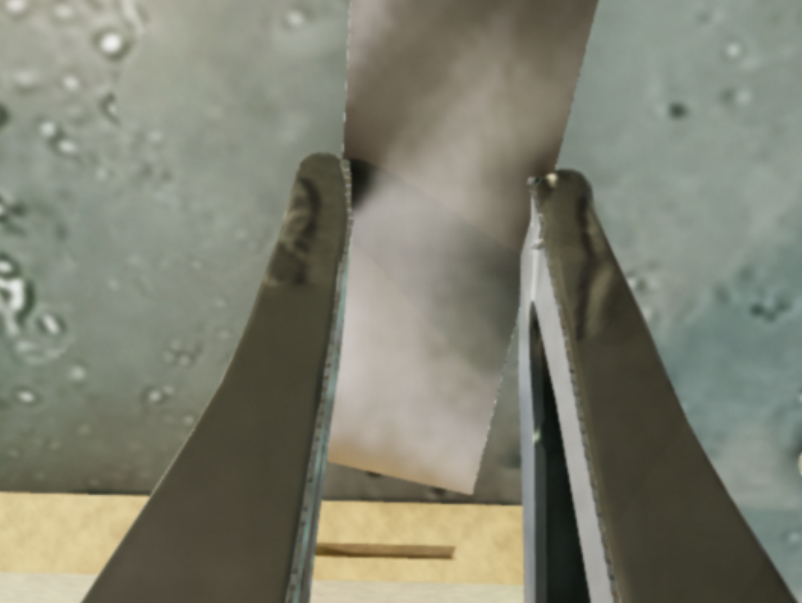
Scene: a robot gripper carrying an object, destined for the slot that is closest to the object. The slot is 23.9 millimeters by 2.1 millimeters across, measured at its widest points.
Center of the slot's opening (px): (381, 551)
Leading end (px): (399, 475)
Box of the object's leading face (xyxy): [327, 454, 473, 495]
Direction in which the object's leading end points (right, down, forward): [-0.05, 0.71, 0.70]
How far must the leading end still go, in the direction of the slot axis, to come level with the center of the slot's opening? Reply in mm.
Hard to tell when looking along the axis: probably 0 to 13 mm. A side view would settle it.
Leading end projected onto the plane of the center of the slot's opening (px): (397, 491)
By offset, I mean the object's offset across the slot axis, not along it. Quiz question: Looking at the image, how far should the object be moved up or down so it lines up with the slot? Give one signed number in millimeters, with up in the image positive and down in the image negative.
-9.2 mm
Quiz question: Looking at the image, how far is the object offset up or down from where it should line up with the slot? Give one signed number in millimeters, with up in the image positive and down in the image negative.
+9.2 mm
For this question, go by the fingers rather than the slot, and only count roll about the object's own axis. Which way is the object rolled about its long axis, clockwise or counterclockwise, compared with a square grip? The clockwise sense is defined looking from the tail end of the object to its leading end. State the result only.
Clockwise
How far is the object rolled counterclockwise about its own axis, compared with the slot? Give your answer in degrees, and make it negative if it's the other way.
-11.7
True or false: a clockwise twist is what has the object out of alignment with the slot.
True
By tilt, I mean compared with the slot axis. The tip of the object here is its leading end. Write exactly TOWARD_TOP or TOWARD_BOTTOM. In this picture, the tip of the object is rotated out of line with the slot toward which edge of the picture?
TOWARD_BOTTOM
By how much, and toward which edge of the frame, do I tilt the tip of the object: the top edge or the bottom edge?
10.2° toward the top edge
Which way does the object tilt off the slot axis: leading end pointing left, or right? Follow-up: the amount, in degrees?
1.4° left
